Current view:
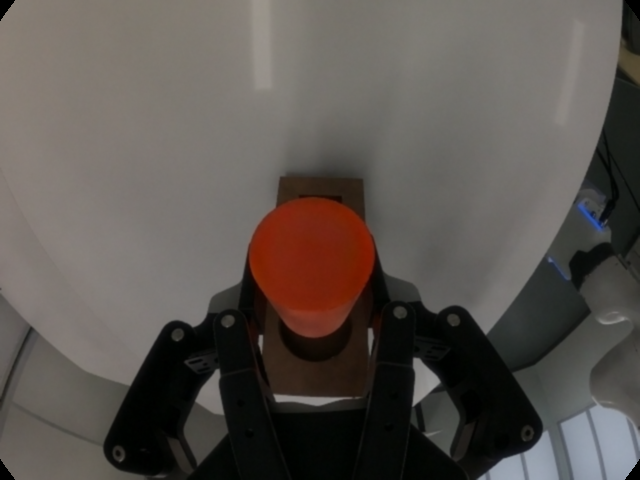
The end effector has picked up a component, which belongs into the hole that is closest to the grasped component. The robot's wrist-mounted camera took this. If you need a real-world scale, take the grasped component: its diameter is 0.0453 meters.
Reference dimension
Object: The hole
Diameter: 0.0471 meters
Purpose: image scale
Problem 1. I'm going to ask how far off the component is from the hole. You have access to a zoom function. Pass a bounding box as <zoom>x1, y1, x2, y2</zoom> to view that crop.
<zoom>190, 190, 400, 400</zoom>
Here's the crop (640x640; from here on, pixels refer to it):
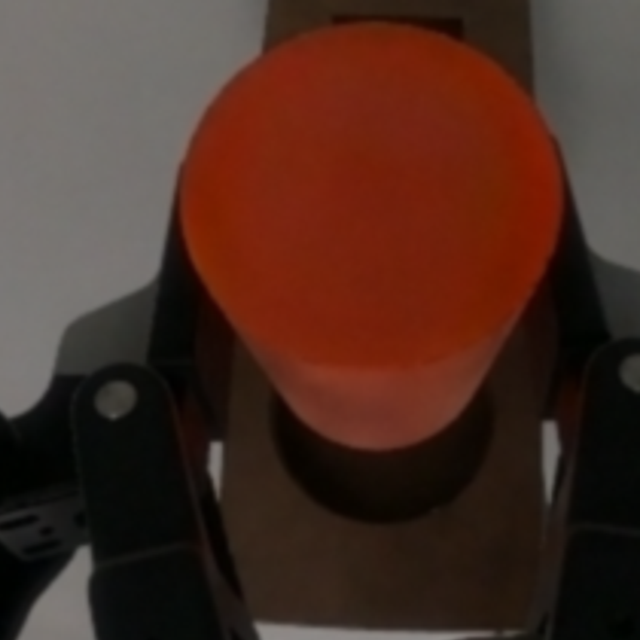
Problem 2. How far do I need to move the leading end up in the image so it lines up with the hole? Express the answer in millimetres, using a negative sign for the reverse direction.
-14.5
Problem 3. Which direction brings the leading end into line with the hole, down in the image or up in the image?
down
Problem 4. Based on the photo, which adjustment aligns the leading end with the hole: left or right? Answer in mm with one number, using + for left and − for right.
-0.9
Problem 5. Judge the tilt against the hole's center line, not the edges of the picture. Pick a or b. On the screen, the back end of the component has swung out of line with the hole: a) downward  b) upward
b
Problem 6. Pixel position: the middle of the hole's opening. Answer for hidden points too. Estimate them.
(381, 412)
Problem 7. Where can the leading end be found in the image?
(377, 342)
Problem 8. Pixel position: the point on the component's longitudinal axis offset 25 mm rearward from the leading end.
(376, 309)
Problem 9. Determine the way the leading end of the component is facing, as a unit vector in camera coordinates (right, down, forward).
[-0.01, 0.45, 0.89]
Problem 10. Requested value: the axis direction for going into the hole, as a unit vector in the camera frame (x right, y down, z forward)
[0.00, 0.40, 0.92]
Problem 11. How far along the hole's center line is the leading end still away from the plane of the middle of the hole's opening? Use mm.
Hard to tell from nearly end-on: about 0 to 5 mm. A look from the side would settle it.
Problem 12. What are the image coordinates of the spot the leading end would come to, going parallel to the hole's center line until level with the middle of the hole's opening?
(377, 344)
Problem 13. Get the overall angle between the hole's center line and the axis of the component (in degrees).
3.3
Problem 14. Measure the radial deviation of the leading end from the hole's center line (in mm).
14.5
